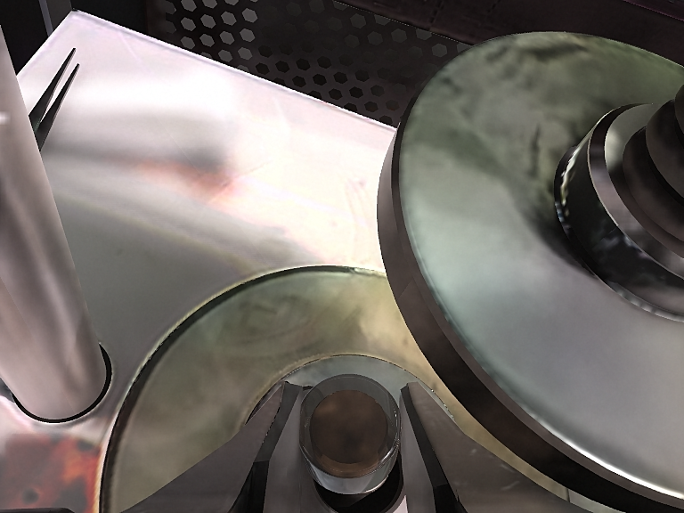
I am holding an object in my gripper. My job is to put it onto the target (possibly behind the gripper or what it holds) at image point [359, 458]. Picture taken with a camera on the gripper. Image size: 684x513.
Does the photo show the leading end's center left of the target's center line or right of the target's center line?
Left
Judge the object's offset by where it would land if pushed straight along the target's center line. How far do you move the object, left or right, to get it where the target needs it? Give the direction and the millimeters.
7 mm right
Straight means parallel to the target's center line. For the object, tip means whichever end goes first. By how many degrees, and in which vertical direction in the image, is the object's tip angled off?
3° down
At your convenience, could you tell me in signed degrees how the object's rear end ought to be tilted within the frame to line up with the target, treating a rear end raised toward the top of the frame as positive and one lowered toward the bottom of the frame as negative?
-3°
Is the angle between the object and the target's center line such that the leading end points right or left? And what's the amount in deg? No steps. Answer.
14° right
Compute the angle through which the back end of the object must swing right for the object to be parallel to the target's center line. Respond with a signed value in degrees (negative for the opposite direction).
14
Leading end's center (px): (349, 443)
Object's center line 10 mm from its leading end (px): (348, 431)
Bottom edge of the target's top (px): (360, 494)
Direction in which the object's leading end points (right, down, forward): [0.02, 0.55, 0.84]
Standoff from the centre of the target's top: 17 mm
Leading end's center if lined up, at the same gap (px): (375, 445)
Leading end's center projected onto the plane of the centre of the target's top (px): (335, 457)
